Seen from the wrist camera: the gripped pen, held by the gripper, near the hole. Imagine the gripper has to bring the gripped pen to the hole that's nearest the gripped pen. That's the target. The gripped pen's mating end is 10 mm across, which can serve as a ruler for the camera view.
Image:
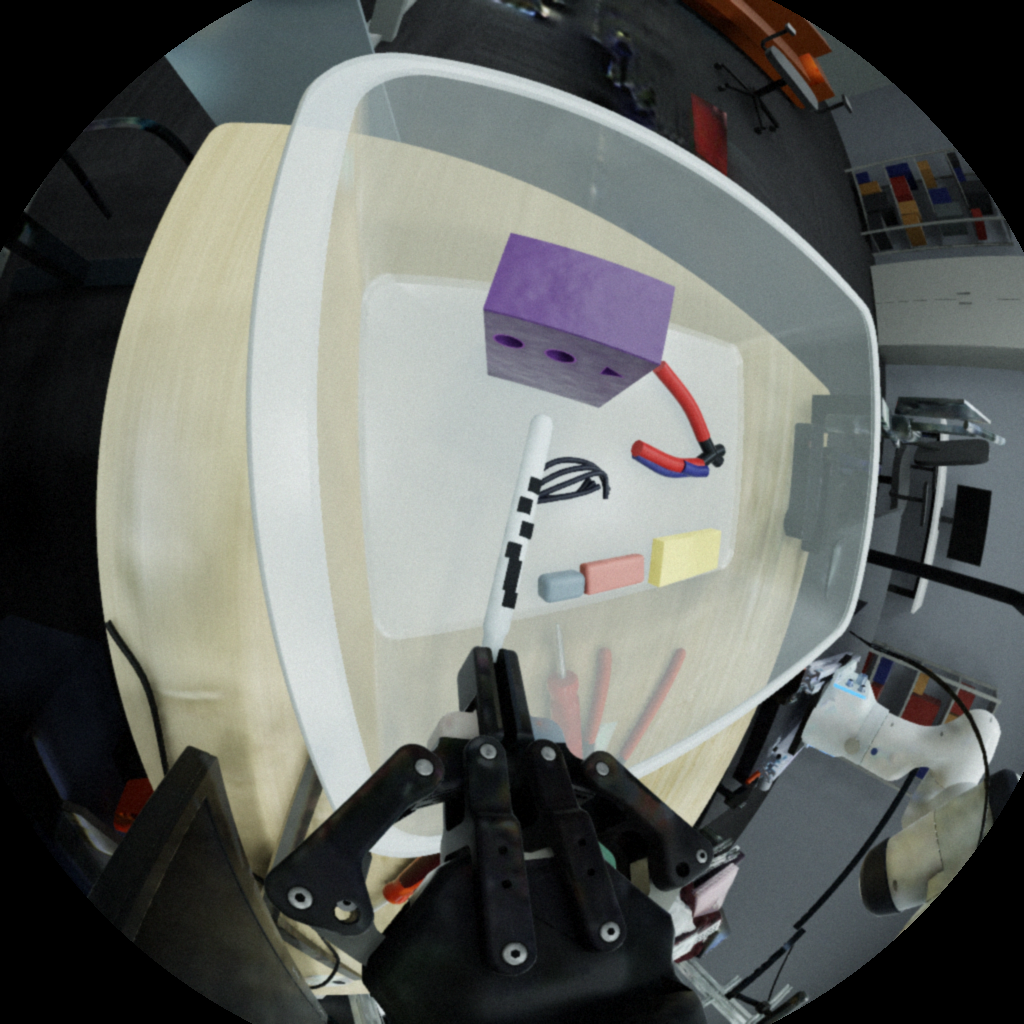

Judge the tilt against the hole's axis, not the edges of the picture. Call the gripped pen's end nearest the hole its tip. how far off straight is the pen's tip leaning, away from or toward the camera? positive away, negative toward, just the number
+18°
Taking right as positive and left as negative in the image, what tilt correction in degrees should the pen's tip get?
3°
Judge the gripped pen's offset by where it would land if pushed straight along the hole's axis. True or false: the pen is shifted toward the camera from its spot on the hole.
False
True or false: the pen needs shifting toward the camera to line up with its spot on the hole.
True
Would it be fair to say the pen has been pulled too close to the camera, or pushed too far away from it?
pushed
